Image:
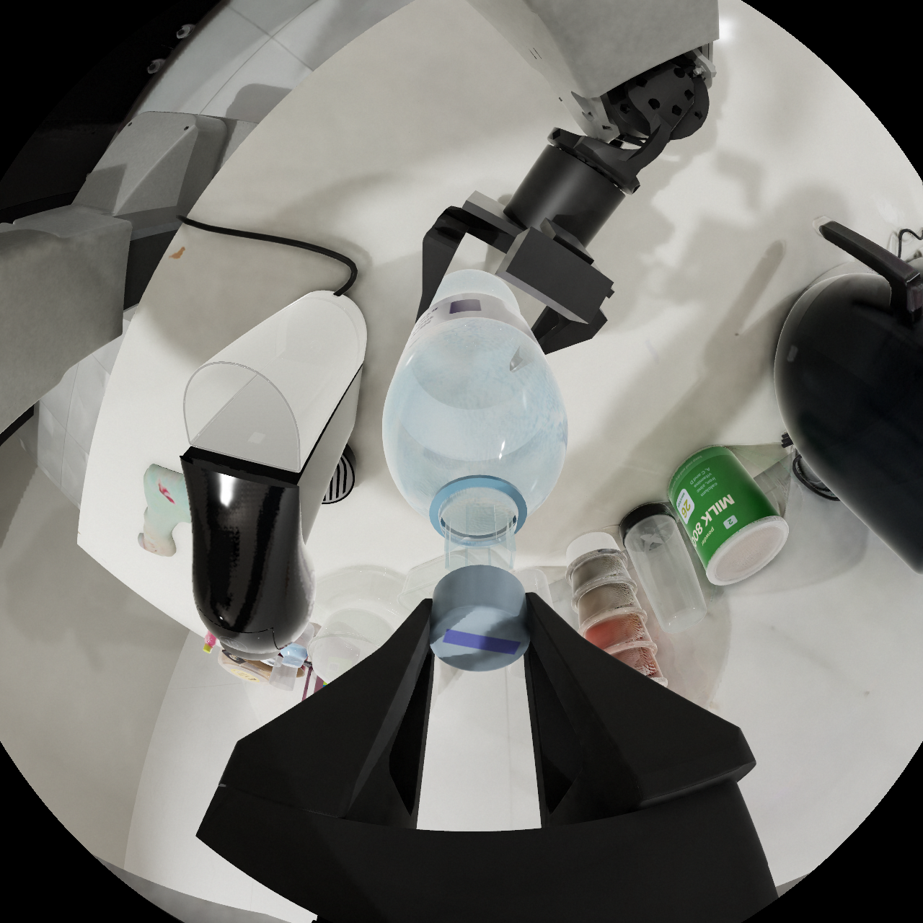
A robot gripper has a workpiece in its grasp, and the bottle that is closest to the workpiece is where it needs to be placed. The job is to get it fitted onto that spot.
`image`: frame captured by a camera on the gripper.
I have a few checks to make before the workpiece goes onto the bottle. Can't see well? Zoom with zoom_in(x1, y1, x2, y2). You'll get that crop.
zoom_in(340, 480, 540, 680)
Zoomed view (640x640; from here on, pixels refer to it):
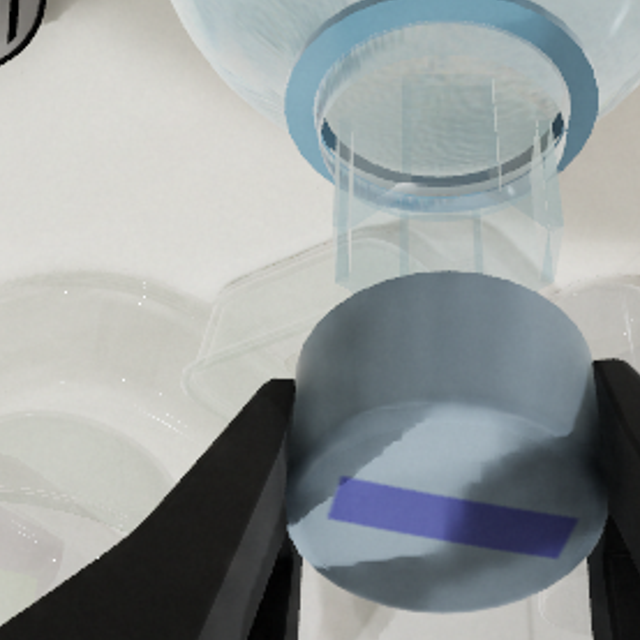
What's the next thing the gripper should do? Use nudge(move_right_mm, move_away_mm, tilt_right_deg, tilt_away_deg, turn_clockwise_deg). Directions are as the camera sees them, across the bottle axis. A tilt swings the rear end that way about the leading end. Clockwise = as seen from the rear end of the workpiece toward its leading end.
nudge(0.5, -9.6, 0, 17, 0)
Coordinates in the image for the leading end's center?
(444, 389)
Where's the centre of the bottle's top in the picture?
(446, 256)
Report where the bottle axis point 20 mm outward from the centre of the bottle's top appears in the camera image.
(452, 443)
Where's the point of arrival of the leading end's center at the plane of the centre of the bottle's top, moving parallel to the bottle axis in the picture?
(443, 313)
